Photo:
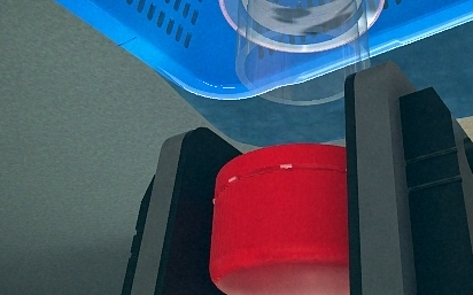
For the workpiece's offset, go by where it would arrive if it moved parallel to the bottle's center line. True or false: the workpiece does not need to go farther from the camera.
True
